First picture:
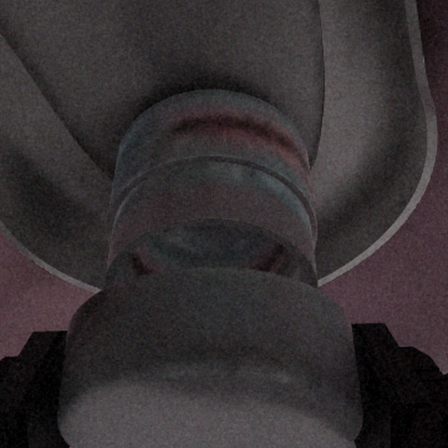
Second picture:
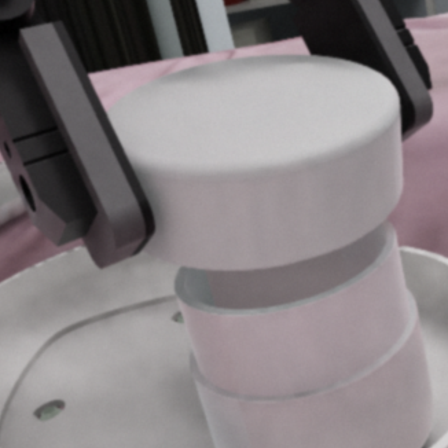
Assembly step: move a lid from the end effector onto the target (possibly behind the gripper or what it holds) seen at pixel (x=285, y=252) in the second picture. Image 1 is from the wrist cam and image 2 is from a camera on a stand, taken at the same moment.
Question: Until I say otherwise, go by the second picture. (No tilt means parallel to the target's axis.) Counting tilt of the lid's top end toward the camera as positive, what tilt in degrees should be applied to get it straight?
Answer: -9°
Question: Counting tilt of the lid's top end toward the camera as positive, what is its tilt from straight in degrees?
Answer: 9°
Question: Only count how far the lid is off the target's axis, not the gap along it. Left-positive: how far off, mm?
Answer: 1 mm
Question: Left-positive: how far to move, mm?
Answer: -1 mm
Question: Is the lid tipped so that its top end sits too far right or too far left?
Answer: right
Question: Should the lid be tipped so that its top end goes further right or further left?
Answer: left
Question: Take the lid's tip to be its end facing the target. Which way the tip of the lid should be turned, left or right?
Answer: It should be turned to the right.
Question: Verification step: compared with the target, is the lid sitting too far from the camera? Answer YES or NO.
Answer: YES
